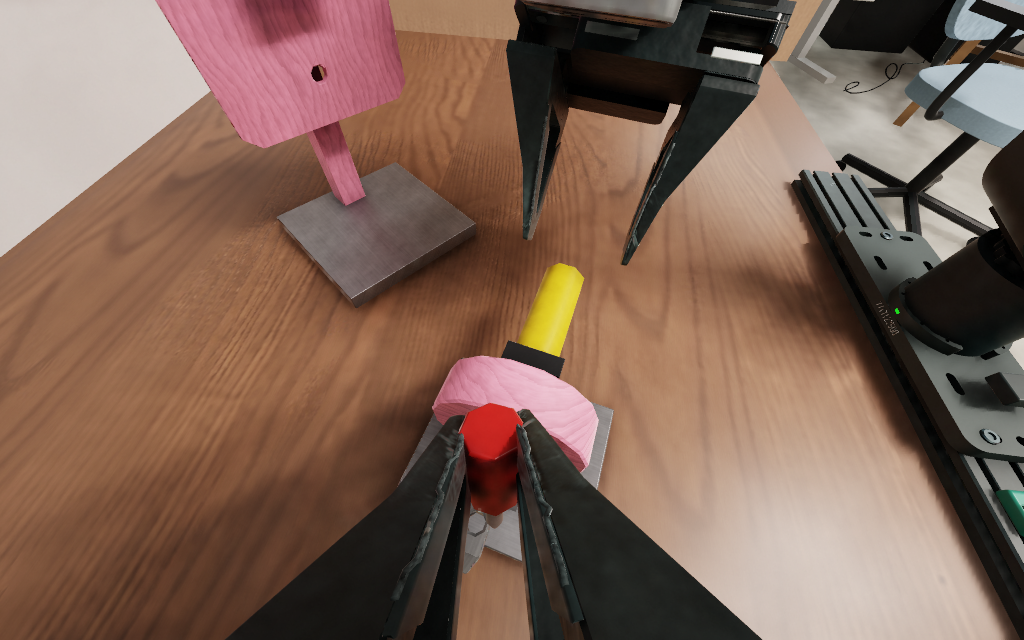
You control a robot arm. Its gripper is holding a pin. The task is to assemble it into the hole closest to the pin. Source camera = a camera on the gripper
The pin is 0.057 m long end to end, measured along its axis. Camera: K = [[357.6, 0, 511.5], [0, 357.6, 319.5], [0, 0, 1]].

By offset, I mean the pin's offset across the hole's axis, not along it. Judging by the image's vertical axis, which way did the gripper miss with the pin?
Down
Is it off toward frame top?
No
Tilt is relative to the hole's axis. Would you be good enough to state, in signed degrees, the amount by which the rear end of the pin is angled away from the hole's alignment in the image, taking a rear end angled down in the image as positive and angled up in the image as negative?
-16°
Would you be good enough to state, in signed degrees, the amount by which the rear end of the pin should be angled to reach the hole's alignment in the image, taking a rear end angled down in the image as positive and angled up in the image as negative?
+16°
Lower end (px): (494, 524)
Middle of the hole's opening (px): (475, 521)
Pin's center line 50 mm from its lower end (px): (492, 444)
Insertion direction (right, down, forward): [-0.03, 0.56, 0.83]
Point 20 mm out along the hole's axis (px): (472, 516)
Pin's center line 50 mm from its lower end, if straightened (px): (492, 506)
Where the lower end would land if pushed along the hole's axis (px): (495, 528)
